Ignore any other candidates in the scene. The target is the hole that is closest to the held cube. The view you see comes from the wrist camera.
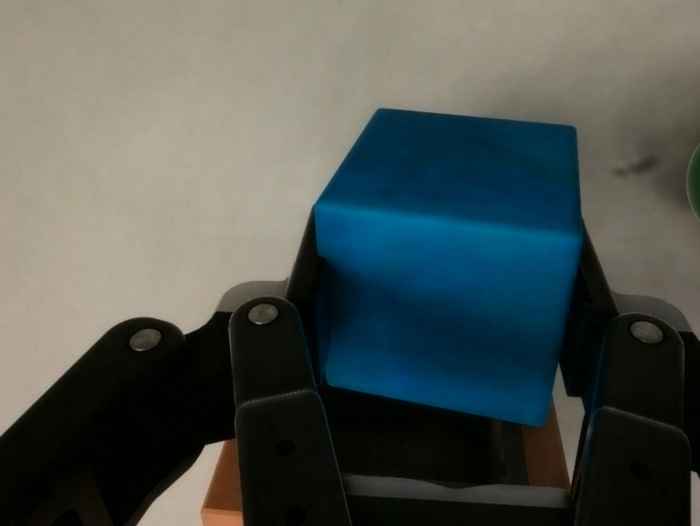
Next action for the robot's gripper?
Turn the held cube 10 degrees counterclockwise, as seen from its tail end. Move the held cube 12.1 mm left and 4.3 mm toward the camera. Then guide it straight in.
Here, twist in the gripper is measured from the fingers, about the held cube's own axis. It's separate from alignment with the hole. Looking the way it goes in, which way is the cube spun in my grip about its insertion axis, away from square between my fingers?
Clockwise
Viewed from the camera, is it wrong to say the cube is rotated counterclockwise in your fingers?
Yes
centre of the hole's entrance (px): (397, 386)
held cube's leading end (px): (447, 332)
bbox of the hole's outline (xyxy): [276, 312, 507, 486]
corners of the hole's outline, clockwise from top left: (315, 312), (490, 323), (507, 486), (276, 467)
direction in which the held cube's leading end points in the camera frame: [0.01, 0.86, 0.51]
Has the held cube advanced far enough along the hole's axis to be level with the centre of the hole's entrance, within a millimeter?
no
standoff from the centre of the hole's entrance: 16.6 mm
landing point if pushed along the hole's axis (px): (443, 378)
